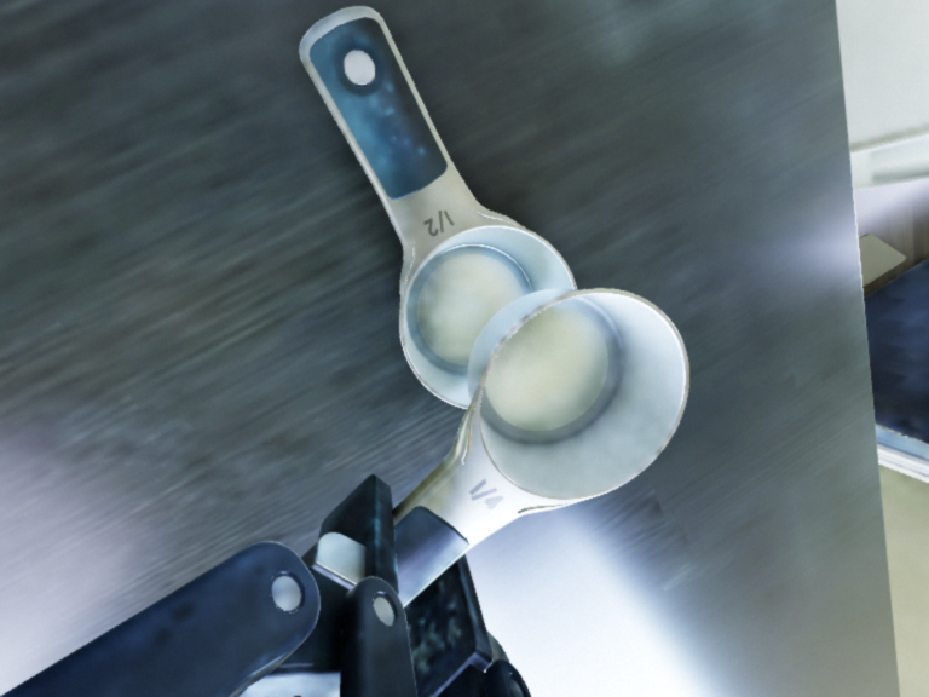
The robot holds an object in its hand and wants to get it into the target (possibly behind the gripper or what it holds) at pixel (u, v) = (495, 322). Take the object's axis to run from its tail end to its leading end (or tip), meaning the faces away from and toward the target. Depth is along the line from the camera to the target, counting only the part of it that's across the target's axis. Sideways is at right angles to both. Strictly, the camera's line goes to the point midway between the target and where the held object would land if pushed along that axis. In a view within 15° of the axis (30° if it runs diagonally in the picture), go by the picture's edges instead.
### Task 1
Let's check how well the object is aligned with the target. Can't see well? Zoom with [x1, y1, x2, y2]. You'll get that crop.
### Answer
[340, 160, 690, 510]
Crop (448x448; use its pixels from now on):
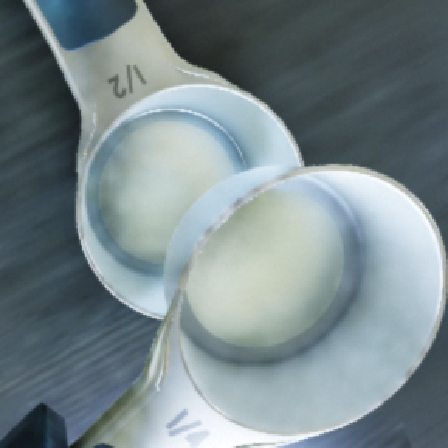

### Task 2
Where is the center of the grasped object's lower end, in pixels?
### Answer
(265,270)

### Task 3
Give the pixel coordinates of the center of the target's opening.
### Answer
(199,209)

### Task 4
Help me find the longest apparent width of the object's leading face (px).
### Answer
210

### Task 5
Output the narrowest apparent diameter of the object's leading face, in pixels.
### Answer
185

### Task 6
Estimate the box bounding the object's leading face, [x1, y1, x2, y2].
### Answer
[162, 165, 361, 363]

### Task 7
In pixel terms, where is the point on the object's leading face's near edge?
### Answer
(177,222)

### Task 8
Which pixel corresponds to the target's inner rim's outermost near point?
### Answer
(95,150)

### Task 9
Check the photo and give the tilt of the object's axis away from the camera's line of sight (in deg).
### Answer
30

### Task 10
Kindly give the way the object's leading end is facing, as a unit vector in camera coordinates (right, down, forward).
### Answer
[-0.17, -0.27, 0.95]

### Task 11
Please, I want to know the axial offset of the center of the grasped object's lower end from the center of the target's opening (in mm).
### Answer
25.9

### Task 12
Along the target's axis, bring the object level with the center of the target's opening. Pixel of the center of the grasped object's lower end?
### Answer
(226,247)

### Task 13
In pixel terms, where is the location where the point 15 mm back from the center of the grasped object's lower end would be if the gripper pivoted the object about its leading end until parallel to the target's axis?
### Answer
(296,290)

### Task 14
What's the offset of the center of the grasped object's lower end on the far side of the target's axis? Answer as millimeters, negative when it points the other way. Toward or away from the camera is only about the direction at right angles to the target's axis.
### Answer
14.2

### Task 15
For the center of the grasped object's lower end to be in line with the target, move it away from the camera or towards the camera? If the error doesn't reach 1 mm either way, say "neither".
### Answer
Towards

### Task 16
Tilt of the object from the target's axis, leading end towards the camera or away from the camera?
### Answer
Away

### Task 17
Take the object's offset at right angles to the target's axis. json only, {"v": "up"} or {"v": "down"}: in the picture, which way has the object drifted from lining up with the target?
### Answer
{"v": "down"}

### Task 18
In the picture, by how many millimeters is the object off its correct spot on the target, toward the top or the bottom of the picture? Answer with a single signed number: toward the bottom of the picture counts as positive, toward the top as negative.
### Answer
+5.9 mm

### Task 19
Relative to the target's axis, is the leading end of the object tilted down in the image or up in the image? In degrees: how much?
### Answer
4° up

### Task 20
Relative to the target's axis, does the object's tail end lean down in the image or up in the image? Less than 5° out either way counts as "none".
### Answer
none
